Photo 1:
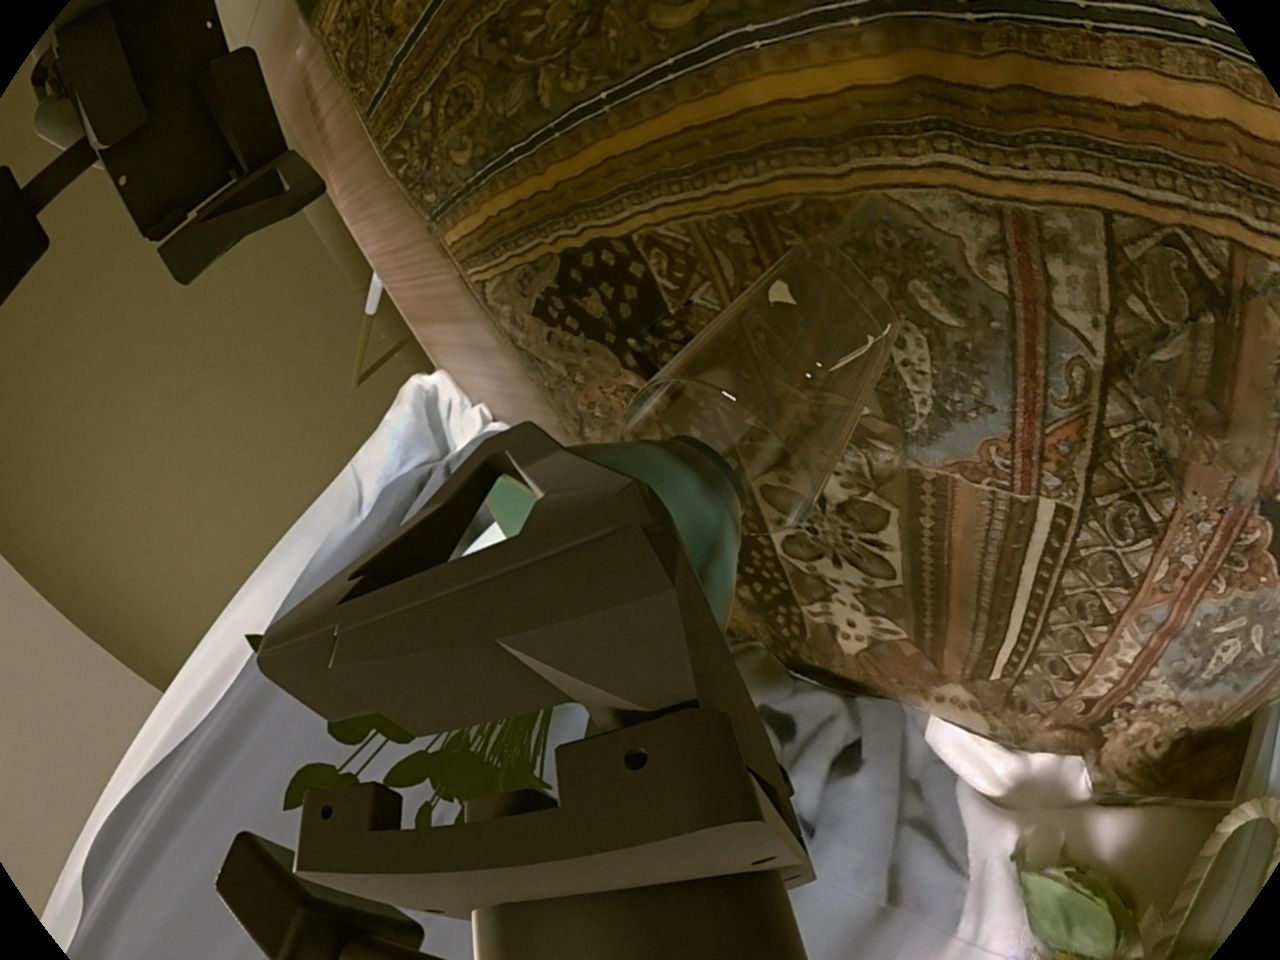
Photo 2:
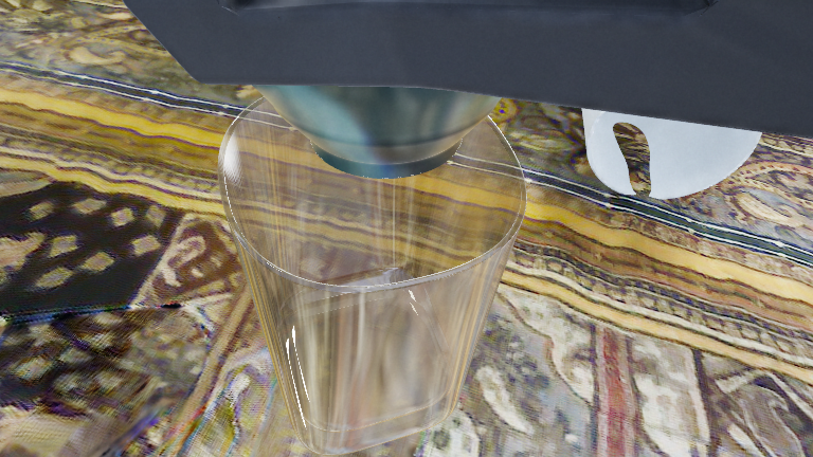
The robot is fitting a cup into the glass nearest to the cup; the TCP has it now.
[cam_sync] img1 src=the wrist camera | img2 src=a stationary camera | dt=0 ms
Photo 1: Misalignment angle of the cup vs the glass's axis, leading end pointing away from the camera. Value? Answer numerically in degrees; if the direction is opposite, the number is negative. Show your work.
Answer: Leading end at (703, 478)
10 mm back along its center line: (683, 498)
If it were straight, that would be at (686, 501)
The difference has a component of 0.2 px nearer to the camera
At about 1.48 px/mm, that's 0.2 / 1.48 = 0.1 mm
Its back end leans asin(0.1 / 10) = 1° that way, so its leading end points further from the camera
So: 1

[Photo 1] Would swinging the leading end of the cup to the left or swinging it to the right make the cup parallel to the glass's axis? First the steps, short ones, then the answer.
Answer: Leading end at (703, 478)
10 mm back along its center line: (683, 498)
If it were straight, that would be at (686, 501)
The difference has a component of 4.7 px to the left
At about 3.32 px/mm, that's 4.7 / 3.32 = 1.4 mm
Its back end leans asin(1.4 / 10) = 8° that way, so its leading end points to the right
So: Left

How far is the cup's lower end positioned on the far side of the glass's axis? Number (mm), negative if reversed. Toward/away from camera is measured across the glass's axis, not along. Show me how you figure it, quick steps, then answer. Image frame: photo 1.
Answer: Photo 1: leading end at (703, 478), glass at (712, 465)
Photo 2: leading end at (386, 132), glass at (372, 162)
Let g be the gap along the axis, d the offset away from photo 1's camera, and s the offset to the right in photo 1
s ≈ 0.2 mm
In photo 1 it looks 5.0 mm out along the axis: 0.85 g + 0.52 d = 5.0
In photo 2 it looks 2.7 mm across the axis (right is positive): -0.84 d + 0.54 s = 2.7
Solving: g = 7.8 mm, d = -3.1 mm
So: -3.1
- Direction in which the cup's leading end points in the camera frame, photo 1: [0.68, -0.60, 0.42]
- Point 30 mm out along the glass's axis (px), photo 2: (377, 45)
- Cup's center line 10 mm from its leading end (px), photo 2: (385, 91)
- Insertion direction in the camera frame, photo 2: [-0.07, 0.64, 0.77]
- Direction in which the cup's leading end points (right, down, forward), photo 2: [-0.01, 0.73, 0.68]
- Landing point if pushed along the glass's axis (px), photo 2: (384, 158)
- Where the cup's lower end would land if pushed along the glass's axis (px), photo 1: (716, 461)
